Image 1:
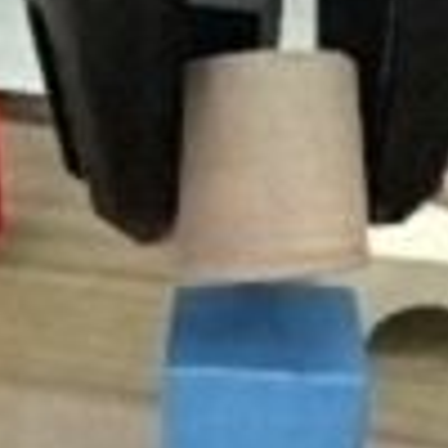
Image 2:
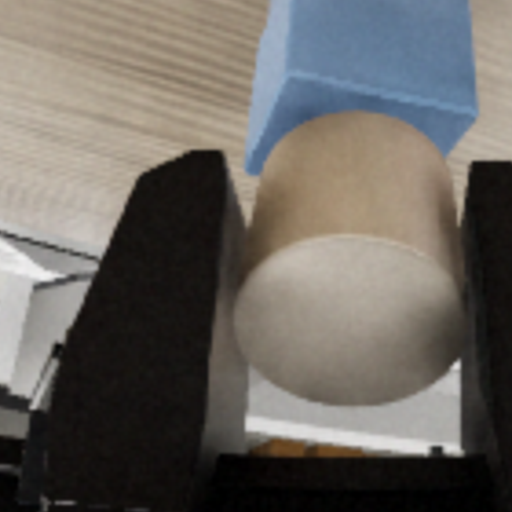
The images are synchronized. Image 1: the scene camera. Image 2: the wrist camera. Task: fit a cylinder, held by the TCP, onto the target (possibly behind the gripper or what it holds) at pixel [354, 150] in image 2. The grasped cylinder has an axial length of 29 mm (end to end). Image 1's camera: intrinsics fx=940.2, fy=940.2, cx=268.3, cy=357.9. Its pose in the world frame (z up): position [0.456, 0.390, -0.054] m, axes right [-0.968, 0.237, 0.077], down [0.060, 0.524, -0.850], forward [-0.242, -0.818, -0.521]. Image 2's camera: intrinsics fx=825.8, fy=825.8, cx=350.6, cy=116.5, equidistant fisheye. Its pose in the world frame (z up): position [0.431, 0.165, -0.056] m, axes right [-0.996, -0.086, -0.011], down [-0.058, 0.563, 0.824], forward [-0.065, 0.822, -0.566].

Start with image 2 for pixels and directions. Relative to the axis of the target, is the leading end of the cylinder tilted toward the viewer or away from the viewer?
away

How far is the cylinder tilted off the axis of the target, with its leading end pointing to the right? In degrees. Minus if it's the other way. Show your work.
Leading end at [356, 194]
20 mm back along its center line: [352, 281]
If it were straight, that would be at [355, 321]
The difference has a component of 3.0 px to the left
At about 7.57 px/mm, that's 3.0 / 7.57 = 0.4 mm
Its back end leans asin(0.4 / 20) = 1° that way, so its leading end points to the right
Answer: 1

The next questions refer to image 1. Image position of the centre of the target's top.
[267, 321]

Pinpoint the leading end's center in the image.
[273, 276]

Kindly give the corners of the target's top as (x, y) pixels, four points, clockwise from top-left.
[176, 272], [356, 284], [373, 378], [159, 365]

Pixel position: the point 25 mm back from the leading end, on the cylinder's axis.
[257, 102]

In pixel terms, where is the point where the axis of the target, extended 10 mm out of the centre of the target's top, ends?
[272, 261]

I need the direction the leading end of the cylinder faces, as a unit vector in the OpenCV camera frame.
[0.09, 0.99, 0.12]

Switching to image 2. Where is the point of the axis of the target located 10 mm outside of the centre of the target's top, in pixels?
[354, 208]

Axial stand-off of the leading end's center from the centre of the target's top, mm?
7.6 mm

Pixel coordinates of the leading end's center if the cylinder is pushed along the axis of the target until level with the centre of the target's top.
[356, 150]

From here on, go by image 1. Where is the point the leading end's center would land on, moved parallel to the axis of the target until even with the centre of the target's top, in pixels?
[269, 321]
